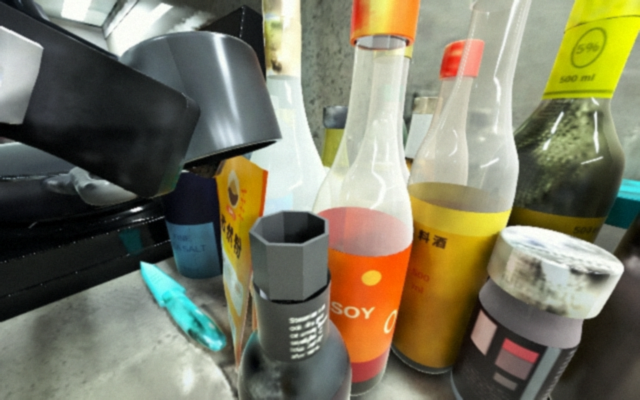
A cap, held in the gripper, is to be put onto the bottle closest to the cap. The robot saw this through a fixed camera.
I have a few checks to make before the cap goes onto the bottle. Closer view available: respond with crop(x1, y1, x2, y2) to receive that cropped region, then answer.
crop(20, 0, 370, 350)
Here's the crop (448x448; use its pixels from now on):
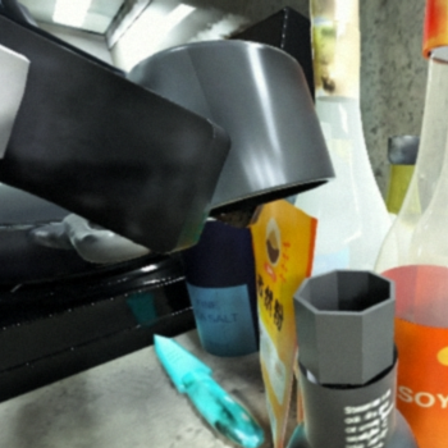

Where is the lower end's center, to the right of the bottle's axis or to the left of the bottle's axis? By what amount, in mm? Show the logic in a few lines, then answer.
Lower end at (264, 200), bottle at (346, 288)
Gap along the axis ≈ 24.9 mm
Pushed straight on, it lands at (277, 298)
Its miss has a component of 70.2 px left
Scale that way ≈ 3.89 px/mm
Offset = 70.2 / 3.89 = 18.0 mm
Answer: left, 18.0 mm

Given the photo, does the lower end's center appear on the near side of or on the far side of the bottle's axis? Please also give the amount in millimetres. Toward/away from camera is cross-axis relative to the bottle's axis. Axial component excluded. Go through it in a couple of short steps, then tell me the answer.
Lower end at (264, 200), bottle at (346, 288)
Gap along the axis ≈ 24.9 mm
Pushed straight on, it lands at (277, 298)
Its miss has a component of 2.5 px to the near side
Scale that way ≈ 1.74 px/mm
Offset = 2.5 / 1.74 = 1.4 mm
Answer: near side, 1.4 mm

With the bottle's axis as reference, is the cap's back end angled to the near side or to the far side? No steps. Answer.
far side

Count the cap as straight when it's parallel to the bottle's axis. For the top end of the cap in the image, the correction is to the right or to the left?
right

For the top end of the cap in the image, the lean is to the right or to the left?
left
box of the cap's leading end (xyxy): [178, 178, 336, 222]
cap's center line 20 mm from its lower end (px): (230, 106)
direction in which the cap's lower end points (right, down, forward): [0.27, 0.94, 0.22]
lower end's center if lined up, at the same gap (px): (344, 197)
